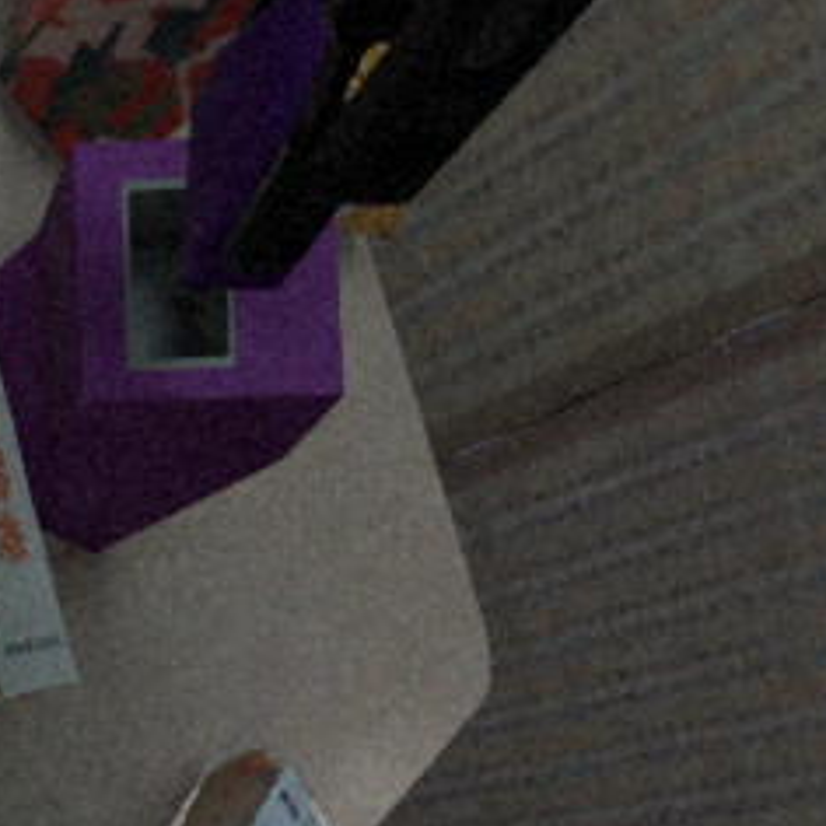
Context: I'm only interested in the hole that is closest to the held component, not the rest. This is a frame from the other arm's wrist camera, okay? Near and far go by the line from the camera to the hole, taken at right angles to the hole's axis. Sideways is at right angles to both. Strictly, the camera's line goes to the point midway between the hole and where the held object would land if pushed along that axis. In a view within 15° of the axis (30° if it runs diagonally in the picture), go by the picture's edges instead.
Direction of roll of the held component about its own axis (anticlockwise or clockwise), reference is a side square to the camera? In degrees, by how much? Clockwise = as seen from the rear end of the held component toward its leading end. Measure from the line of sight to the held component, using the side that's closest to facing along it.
24 degrees anticlockwise
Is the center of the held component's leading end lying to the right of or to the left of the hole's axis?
right
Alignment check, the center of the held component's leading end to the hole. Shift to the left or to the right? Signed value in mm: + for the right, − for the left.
-4.1
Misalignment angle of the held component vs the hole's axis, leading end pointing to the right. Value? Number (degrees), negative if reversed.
2
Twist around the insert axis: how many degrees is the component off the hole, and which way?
5°, clockwise
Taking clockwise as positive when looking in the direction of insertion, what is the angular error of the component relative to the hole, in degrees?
5°
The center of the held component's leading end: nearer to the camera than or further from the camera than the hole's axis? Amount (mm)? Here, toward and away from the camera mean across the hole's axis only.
3.3 mm nearer
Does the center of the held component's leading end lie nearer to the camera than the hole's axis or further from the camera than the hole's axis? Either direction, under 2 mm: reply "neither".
nearer
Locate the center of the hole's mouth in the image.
(178, 272)
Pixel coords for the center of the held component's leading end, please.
(234, 201)
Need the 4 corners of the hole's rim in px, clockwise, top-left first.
(127, 189), (223, 185), (230, 356), (133, 360)
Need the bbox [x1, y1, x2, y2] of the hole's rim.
[127, 185, 230, 360]
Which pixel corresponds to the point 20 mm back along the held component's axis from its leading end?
(267, 141)
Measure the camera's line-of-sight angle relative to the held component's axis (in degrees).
47
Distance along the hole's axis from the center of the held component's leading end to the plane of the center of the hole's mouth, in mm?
33.6 mm
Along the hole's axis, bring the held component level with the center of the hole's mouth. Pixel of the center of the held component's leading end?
(184, 285)
